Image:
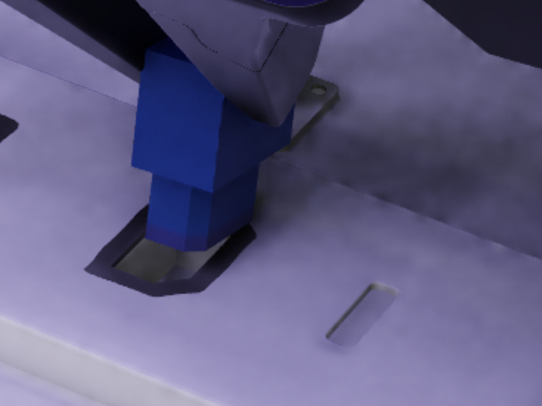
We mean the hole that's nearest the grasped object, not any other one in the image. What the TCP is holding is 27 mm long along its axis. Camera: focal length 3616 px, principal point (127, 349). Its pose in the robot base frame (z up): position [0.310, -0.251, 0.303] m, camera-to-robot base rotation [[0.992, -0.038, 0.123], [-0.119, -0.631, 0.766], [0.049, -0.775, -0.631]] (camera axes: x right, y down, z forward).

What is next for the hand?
Tilt the grasped object's top 12.4 degrees to the near side, pivoting on its lower end. Move the grasped object 0.0030 m left. Then guide it straight in.
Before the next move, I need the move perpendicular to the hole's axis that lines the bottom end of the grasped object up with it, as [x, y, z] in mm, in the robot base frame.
[-3.0, 0.6, 0.0]
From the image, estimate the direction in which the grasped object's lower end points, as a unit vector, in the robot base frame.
[-0.07, -0.20, -0.98]
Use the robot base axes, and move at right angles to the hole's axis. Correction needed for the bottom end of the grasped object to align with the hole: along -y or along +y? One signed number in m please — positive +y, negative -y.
0.0006
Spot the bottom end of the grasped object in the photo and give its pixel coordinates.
(202, 227)
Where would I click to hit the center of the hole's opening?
(178, 242)
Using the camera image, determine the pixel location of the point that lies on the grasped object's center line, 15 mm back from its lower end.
(214, 121)
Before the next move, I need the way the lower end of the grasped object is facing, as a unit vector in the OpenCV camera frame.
[-0.09, 0.89, 0.45]
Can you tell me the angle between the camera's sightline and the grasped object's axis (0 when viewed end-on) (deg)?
65.3 degrees
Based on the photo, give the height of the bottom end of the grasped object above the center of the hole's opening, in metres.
0.0029 m
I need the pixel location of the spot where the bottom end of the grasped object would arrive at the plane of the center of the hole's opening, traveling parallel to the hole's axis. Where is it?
(201, 244)
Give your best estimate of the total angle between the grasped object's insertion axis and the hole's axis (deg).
12.5 degrees
